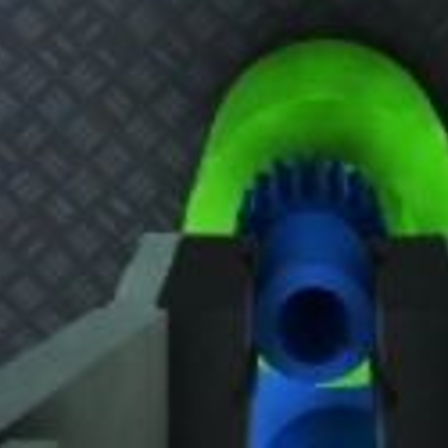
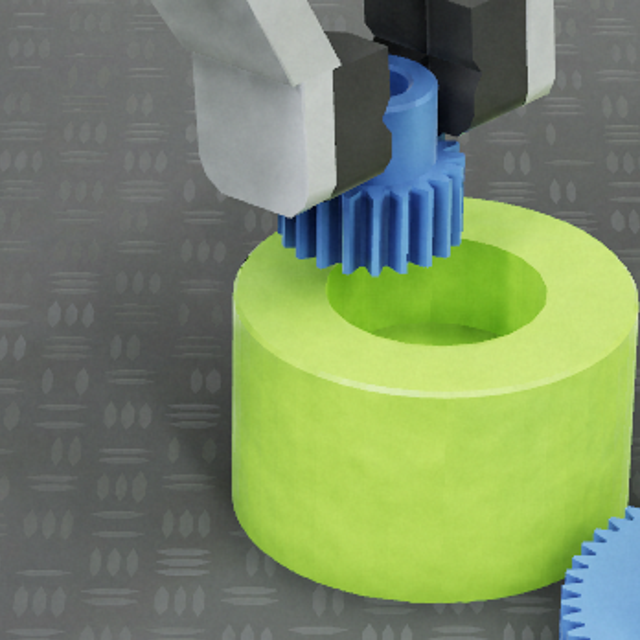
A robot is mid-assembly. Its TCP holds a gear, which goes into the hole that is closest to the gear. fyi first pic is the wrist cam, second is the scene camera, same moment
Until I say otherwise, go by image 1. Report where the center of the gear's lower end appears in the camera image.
(310, 221)
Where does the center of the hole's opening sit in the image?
(333, 244)
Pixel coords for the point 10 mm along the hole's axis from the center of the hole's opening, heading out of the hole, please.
(336, 288)
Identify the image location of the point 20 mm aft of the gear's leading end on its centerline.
(313, 323)
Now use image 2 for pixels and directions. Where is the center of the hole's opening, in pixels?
(436, 290)
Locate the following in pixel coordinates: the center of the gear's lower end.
(370, 231)
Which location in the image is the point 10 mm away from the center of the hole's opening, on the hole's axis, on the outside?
(438, 217)
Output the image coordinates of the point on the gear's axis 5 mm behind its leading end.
(370, 194)
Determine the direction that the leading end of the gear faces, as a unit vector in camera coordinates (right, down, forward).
[-0.03, 0.86, 0.50]
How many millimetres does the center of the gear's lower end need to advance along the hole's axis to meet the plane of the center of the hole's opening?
6.4 mm
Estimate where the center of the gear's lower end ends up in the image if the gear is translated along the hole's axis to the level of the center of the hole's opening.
(369, 278)
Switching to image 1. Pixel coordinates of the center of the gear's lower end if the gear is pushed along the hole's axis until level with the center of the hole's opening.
(310, 197)
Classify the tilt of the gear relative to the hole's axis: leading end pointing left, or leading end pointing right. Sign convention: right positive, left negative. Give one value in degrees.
0
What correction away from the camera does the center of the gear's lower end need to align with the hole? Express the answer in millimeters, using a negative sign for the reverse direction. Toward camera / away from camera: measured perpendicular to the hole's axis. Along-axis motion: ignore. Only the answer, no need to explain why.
7.8
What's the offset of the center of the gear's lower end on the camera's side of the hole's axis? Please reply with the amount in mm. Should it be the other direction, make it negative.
7.8
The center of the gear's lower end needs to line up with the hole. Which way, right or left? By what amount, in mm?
right, 3.3 mm
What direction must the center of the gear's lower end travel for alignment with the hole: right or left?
right
